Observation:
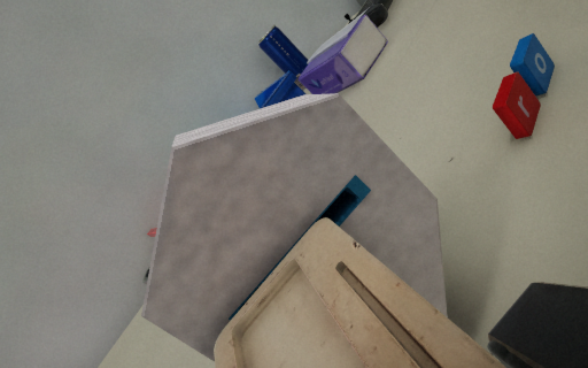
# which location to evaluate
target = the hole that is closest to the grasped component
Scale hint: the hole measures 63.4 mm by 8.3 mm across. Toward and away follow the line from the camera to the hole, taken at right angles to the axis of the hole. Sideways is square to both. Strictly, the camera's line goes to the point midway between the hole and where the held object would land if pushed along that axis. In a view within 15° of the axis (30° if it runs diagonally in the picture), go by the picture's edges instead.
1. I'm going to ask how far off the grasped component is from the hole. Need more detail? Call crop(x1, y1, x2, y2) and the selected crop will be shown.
crop(100, 48, 420, 368)
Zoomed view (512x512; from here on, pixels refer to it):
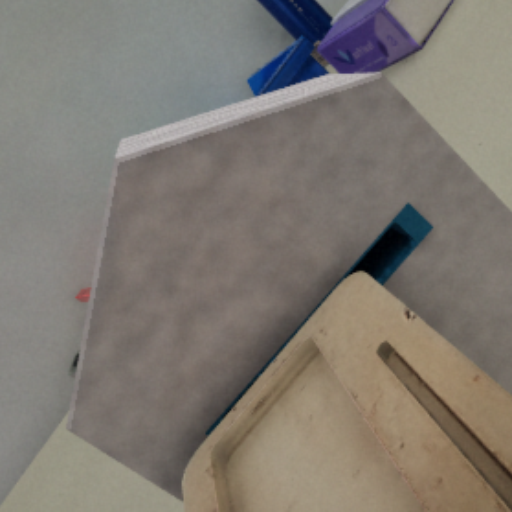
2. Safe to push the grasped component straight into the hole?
Not yet. Move the grasped component 13.9 mm right and 2.0 mm toward the camera. Then push it straight in.
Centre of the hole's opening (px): (320, 329)
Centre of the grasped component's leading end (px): (280, 374)
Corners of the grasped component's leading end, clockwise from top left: (348, 272), (370, 292), (212, 475), (187, 459)
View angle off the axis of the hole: 27°
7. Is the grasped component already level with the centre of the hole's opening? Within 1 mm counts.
No
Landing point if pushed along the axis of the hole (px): (275, 365)
